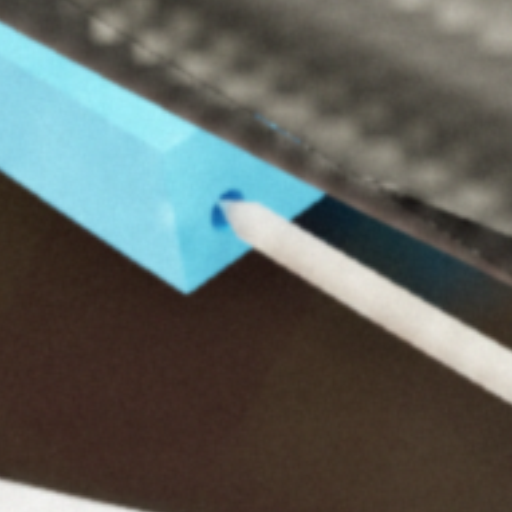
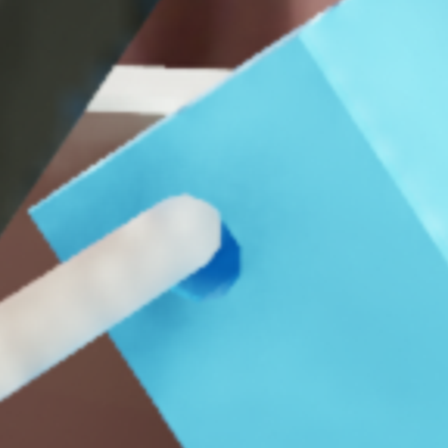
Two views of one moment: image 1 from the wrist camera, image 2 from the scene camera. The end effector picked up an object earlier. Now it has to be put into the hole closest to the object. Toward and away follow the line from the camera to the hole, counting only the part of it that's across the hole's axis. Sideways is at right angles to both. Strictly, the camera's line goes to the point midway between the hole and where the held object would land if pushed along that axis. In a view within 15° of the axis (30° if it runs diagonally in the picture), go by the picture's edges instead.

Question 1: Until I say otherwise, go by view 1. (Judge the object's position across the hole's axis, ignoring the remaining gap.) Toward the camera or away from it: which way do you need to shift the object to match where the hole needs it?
Away

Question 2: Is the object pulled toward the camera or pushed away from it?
pulled
